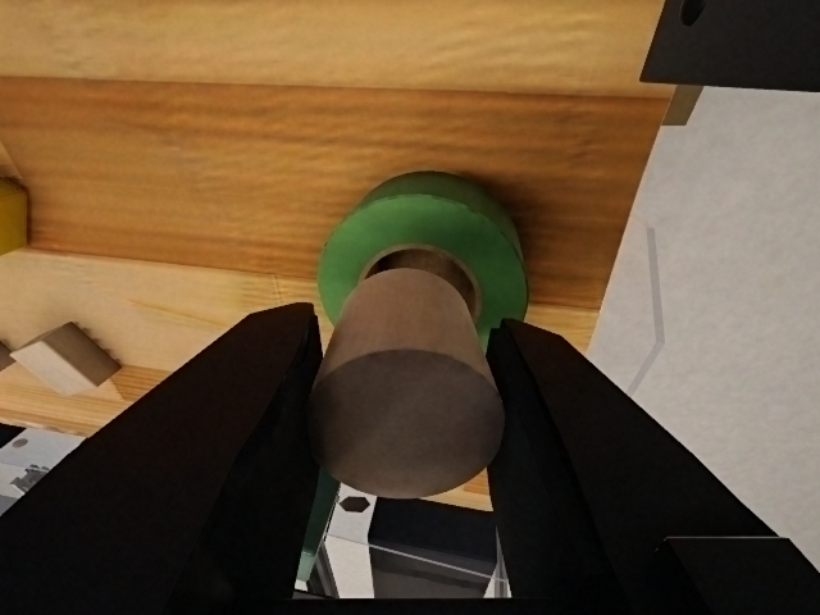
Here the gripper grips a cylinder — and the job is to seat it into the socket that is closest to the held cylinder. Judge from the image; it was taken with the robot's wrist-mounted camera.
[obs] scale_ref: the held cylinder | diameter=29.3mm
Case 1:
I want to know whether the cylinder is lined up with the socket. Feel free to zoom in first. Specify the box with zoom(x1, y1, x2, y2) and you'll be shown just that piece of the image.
zoom(120, 90, 570, 540)
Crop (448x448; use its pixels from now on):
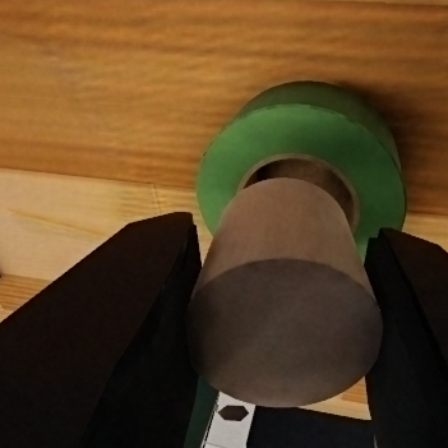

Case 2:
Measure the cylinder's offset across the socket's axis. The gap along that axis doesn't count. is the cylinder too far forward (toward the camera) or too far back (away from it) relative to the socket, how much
too far forward, 4 mm

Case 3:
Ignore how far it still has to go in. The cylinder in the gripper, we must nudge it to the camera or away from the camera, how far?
Away from the camera, 4 mm.

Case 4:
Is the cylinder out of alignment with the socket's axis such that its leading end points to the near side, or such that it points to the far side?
far side
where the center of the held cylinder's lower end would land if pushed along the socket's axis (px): (295,198)
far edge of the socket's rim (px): (284,252)
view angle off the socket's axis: 34.2 degrees
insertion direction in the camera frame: [0.17, -0.55, 0.81]
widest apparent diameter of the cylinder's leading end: 131 px
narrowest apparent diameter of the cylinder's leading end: 114 px
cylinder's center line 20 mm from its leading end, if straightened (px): (263,308)
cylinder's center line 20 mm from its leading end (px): (283,297)
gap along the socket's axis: 18 mm

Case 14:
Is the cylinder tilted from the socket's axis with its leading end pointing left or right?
left
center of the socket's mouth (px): (296,211)
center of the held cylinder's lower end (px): (283,239)

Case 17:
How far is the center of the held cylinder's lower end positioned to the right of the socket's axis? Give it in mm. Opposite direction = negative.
-1

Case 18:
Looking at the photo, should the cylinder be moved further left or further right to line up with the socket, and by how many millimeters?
Further right, 1 mm
